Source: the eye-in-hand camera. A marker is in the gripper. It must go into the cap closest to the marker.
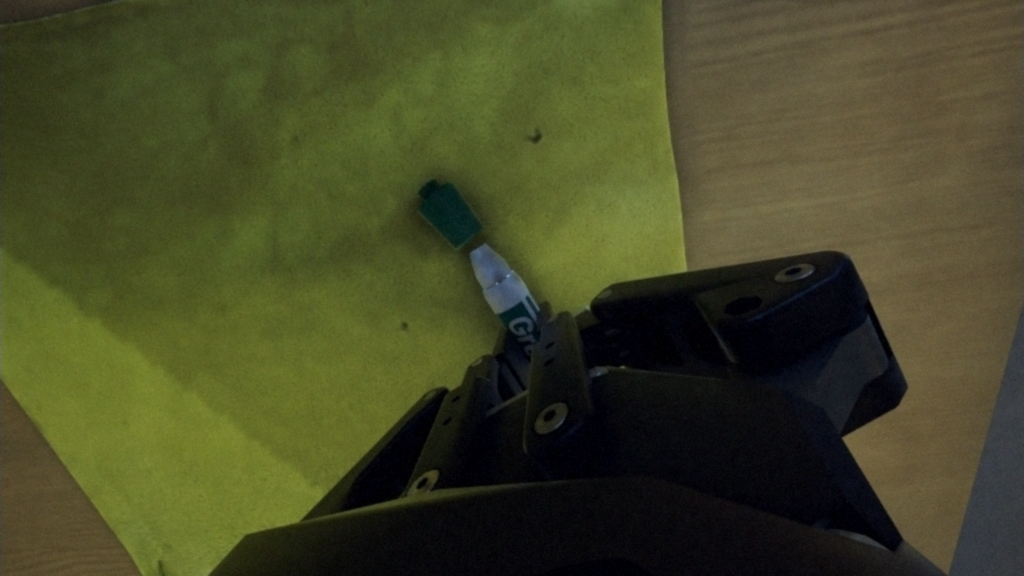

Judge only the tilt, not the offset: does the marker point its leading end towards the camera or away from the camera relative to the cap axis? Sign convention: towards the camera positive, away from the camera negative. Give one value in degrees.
-2
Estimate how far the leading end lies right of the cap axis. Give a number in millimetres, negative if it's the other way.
0
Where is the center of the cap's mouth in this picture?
[470, 239]
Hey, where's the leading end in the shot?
[477, 248]
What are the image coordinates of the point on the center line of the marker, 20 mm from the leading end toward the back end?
[502, 287]
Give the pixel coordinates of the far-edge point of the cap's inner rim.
[470, 238]
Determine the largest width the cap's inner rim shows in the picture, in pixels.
34
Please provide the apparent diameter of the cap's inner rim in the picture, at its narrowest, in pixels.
1
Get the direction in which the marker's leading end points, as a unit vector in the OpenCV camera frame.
[-0.53, -0.83, -0.17]
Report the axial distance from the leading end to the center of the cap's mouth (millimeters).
5
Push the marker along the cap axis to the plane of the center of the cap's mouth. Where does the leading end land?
[469, 239]
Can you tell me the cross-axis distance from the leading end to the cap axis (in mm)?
3
